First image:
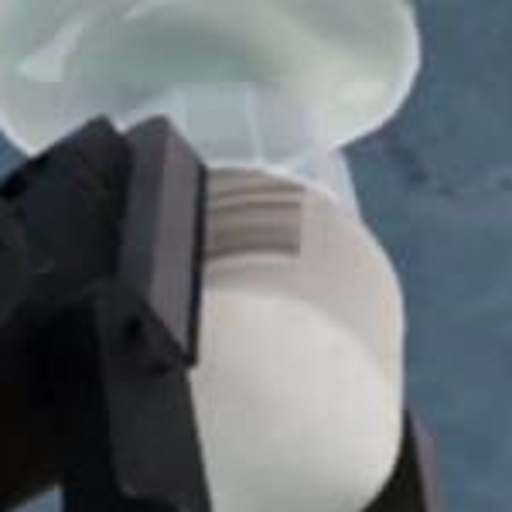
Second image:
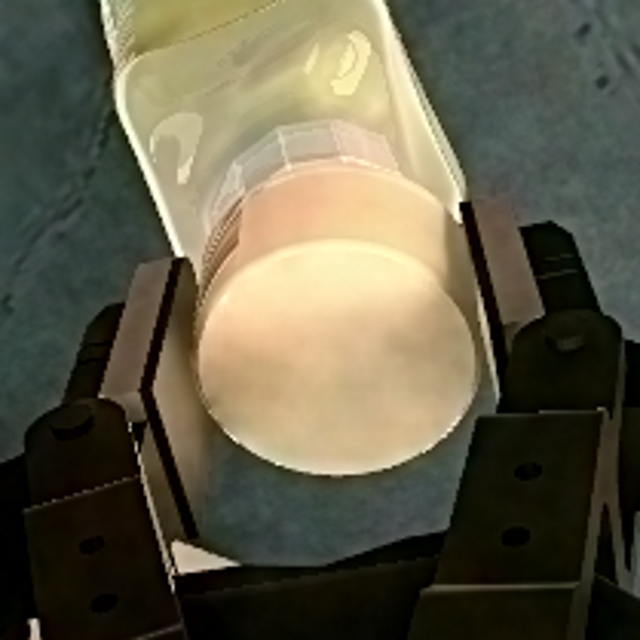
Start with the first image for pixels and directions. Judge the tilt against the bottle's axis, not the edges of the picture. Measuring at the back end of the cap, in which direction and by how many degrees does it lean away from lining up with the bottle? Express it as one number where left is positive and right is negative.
+9°
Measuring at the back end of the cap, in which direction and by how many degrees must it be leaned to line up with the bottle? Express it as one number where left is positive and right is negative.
-9°
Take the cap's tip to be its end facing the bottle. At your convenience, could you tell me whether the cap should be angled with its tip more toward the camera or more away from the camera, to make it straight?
Toward
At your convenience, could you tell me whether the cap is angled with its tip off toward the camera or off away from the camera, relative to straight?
Away
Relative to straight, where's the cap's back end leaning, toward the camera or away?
It's leaning toward the camera.
